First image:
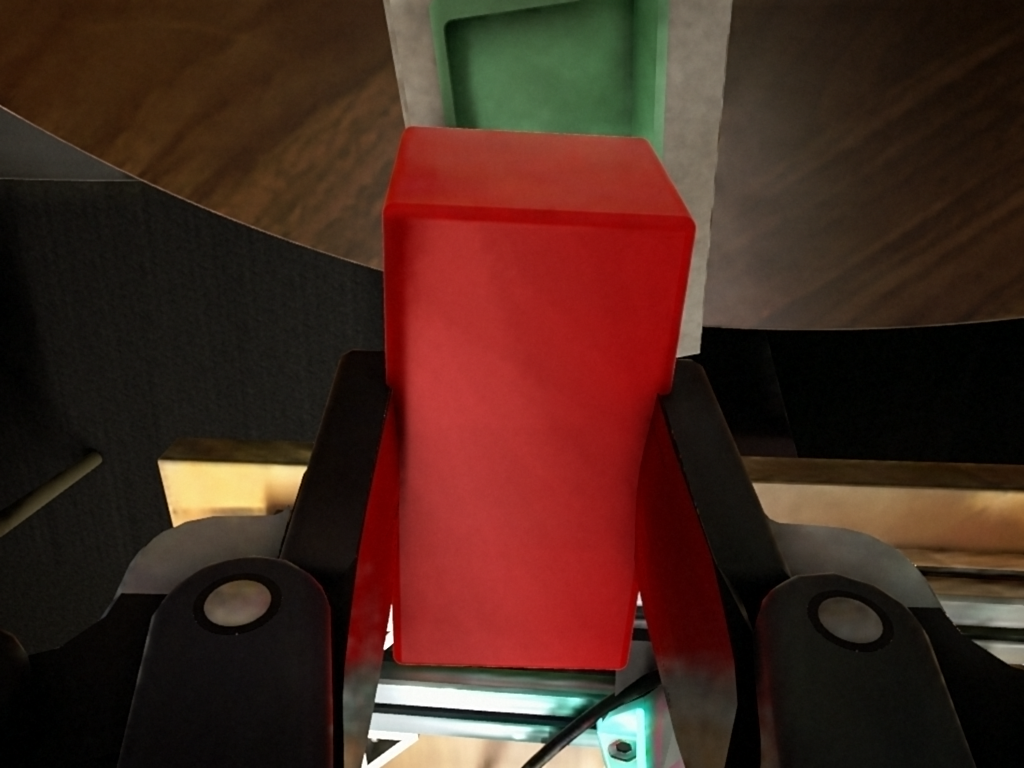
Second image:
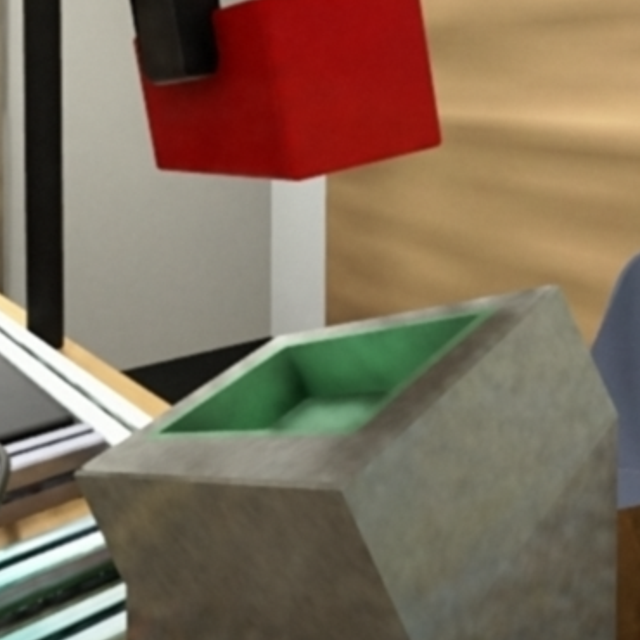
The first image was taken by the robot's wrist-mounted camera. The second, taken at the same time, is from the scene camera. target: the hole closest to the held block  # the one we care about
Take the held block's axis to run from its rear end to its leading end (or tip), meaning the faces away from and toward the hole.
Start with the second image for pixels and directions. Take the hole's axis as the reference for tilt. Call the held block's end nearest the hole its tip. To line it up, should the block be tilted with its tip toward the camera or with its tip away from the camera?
Tilt it 7.8° with its tip toward the camera.

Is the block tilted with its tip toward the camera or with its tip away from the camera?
It's tilted 7.8° with its tip away from the camera.

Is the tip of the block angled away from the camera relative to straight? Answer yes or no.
yes

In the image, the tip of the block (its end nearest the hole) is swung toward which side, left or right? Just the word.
left

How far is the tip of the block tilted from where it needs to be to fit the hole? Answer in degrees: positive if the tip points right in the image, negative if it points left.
-14.7°

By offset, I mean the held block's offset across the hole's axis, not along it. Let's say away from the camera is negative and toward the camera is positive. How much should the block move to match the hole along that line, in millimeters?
+7.3 mm

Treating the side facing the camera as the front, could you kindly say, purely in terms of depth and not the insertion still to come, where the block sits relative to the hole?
Behind it

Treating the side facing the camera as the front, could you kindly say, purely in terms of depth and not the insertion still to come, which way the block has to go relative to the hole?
Toward the front

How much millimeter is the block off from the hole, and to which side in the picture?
12.6 mm to the right

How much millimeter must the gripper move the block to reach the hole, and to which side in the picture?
12.6 mm to the left

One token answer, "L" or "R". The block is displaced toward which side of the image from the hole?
R
